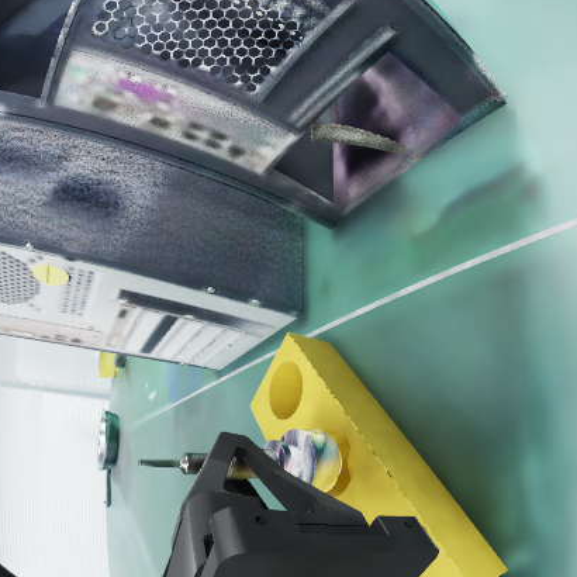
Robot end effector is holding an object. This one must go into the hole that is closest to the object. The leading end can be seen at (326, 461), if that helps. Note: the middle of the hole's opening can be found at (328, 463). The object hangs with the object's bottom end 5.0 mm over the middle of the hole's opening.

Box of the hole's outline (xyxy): [306, 427, 353, 498]
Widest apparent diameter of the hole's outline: 71 px
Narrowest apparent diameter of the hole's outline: 47 px
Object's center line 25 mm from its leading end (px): (291, 462)
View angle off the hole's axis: 49°
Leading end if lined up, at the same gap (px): (322, 463)
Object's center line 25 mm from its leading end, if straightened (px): (290, 461)
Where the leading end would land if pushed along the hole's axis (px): (333, 461)

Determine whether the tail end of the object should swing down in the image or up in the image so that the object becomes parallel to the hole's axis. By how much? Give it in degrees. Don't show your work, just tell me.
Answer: 1° up

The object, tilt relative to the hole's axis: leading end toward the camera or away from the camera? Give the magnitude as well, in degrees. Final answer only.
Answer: 1° away

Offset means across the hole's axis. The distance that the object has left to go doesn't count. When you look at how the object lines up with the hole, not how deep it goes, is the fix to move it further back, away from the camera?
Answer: Yes

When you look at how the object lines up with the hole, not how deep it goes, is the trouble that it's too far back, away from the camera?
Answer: No
